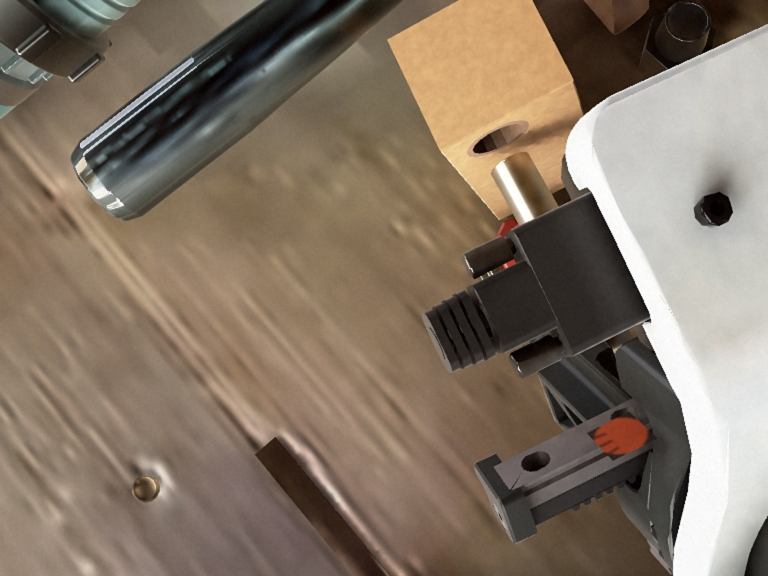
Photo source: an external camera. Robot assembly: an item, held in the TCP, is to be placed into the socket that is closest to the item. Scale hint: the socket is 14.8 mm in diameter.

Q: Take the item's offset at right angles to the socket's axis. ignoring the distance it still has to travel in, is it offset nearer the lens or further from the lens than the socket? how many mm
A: further from the lens, 7.6 mm
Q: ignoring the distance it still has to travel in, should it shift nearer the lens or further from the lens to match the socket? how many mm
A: nearer the lens, 7.6 mm
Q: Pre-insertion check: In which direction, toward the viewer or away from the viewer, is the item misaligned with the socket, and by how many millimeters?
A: Away from the viewer, 7.6 mm
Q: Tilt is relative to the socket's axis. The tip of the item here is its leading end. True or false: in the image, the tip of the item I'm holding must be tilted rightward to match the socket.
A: True
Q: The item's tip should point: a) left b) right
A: b
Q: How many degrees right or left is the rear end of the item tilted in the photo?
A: 3° right.
